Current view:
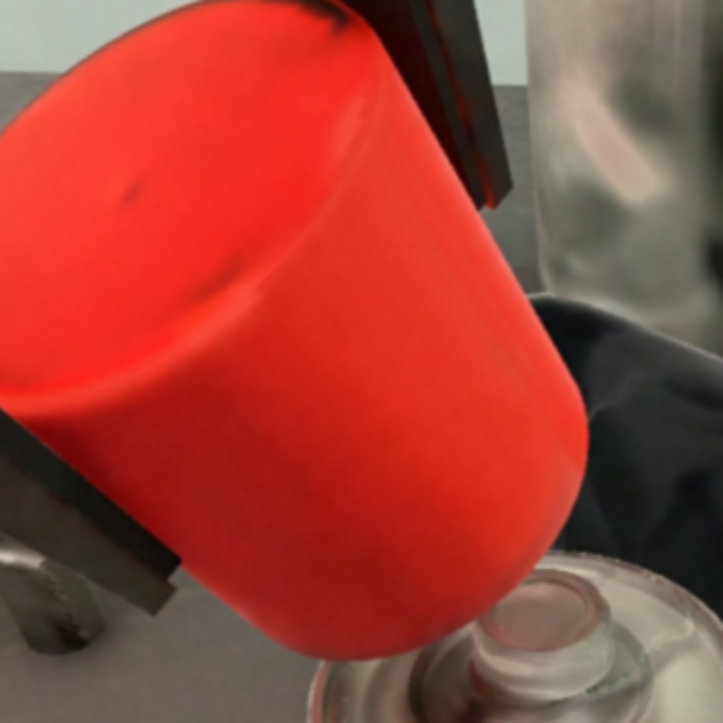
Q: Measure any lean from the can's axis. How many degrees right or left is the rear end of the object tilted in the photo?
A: 22° left.
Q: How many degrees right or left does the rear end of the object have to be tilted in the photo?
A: 22° right.
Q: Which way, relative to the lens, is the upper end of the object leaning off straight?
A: Toward the lens
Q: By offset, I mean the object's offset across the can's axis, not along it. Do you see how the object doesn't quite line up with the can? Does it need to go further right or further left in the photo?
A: It needs to go further right.
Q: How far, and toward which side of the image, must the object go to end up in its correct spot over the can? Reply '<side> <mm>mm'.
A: right 18.0mm
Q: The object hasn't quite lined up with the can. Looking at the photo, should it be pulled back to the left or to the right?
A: It should be pulled back to the right.
